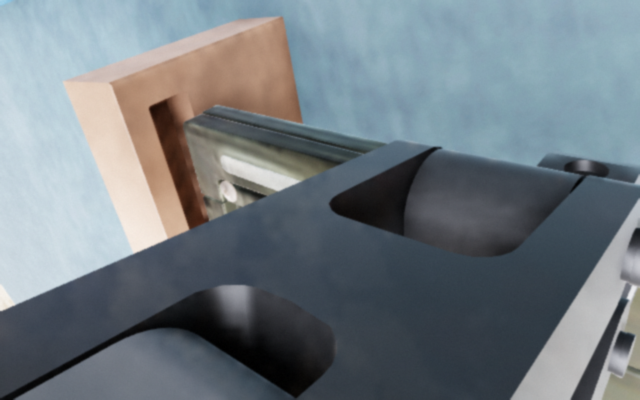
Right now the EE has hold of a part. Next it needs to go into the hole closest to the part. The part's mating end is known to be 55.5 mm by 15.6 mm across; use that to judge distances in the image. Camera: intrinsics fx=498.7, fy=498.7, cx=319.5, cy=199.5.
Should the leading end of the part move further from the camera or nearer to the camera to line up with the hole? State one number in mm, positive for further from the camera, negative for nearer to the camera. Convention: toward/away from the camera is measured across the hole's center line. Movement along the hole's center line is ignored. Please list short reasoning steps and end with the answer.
Leading end at (218, 185), hole at (192, 175)
Gap along the axis ≈ 5.3 mm
Pushed straight in, it lands at (207, 183)
Its miss has a component of 16.4 px further from the camera
Scale that way ≈ 2.1 px/mm
Offset = 16.4 / 2.1 = 7.8 mm
So: -7.8
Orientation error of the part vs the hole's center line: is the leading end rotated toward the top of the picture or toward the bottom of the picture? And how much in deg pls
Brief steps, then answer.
Leading end at (218, 185)
10 mm back along its center line: (236, 191)
If it were straight, that would be at (238, 188)
The difference has a component of 3.5 px toward the bottom of the picture
At about 2.9 px/mm, that's 3.5 / 2.9 = 1.2 mm
Its tail end leans asin(1.2 / 10) = 7° that way, so its leading end points toward the top of the picture
So: 7° up
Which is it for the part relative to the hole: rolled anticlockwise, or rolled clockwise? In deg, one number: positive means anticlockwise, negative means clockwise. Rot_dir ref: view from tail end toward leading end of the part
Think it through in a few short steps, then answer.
Across its leading end, its midline runs from (199, 112) to (234, 247)
Matched to the hole, that would run from (199, 111) to (233, 247)
So it's rolled about 1° anticlockwise
So: 1
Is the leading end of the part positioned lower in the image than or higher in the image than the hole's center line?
lower
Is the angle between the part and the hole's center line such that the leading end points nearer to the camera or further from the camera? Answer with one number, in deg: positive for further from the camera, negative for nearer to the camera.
4
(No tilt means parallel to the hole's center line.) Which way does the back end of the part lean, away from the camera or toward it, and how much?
Toward the camera, 4 degrees.
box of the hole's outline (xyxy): [148, 89, 227, 254]
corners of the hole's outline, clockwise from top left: (148, 107), (186, 89), (227, 230), (197, 254)
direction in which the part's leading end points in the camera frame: [-0.76, -0.26, 0.60]
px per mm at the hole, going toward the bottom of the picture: 2.9
